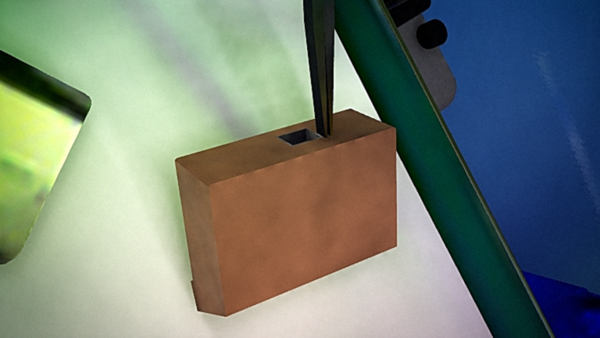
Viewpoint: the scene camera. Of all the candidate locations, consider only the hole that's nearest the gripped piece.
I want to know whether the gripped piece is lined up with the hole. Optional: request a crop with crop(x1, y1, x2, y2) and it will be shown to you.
crop(250, 10, 410, 170)
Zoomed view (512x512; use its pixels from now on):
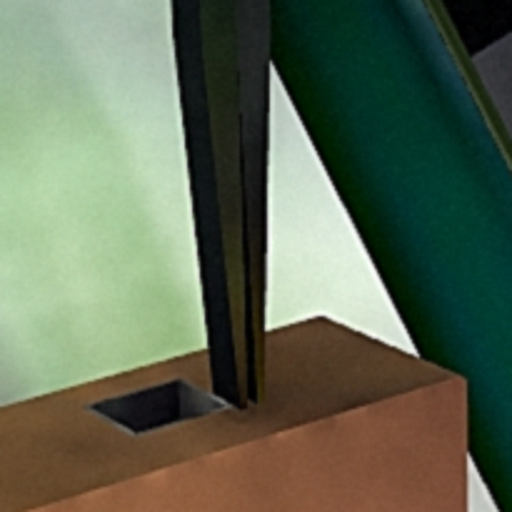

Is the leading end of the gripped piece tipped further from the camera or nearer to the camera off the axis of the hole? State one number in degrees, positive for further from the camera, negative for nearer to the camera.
+4

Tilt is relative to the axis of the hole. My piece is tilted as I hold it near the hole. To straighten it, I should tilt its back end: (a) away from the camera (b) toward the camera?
a

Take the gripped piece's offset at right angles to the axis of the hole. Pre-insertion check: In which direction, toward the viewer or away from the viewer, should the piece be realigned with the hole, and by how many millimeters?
Away from the viewer, 3 mm

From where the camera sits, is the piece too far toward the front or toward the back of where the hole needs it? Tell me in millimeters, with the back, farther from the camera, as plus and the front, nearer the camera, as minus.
-3 mm

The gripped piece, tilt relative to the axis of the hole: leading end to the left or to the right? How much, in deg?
0°

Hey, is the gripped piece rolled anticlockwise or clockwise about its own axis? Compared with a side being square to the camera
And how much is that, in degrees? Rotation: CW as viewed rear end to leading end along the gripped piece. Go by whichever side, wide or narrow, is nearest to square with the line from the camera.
anticlockwise, 34°

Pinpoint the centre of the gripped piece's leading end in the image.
[238, 398]

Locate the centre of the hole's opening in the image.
[157, 406]

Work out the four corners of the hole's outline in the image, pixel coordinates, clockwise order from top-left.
[89, 406], [177, 380], [227, 406], [136, 433]

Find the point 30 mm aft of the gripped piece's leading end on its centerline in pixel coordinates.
[225, 102]

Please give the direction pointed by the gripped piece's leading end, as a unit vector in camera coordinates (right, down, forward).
[0.06, 0.88, 0.47]

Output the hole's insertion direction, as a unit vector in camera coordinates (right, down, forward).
[0.06, 0.91, 0.41]

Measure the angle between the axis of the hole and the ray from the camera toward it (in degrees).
68°

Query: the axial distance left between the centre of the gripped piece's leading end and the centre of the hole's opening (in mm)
2 mm

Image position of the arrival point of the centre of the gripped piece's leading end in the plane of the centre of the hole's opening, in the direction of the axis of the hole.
[239, 414]

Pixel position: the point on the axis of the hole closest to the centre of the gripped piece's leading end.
[156, 390]

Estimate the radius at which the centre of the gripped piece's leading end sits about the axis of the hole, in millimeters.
9 mm
